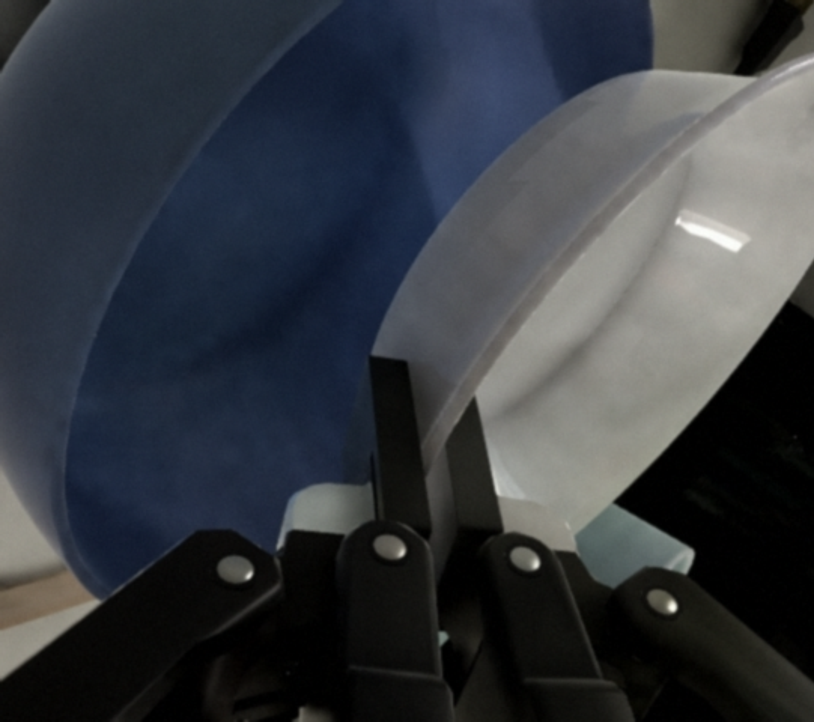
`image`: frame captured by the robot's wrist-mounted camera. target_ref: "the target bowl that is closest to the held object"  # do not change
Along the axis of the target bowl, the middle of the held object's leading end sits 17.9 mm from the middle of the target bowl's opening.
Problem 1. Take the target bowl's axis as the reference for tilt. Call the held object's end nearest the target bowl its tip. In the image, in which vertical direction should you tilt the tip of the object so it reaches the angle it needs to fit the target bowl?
Down
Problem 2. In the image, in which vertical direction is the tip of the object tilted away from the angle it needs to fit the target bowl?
Up
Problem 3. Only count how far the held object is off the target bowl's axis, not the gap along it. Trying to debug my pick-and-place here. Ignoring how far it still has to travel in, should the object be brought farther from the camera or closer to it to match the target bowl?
Closer
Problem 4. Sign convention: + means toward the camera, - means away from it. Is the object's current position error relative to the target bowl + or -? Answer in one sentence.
The error is -.
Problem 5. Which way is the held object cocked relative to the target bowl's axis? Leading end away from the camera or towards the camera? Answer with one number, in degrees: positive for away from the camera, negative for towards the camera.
0.9
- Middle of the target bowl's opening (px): (409, 306)
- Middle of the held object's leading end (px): (533, 270)
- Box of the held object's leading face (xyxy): [362, 69, 684, 438]
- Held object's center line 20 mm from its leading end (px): (603, 328)
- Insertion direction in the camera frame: [-0.75, -0.55, 0.37]
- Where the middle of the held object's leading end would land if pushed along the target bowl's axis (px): (470, 227)
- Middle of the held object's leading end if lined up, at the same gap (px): (471, 351)
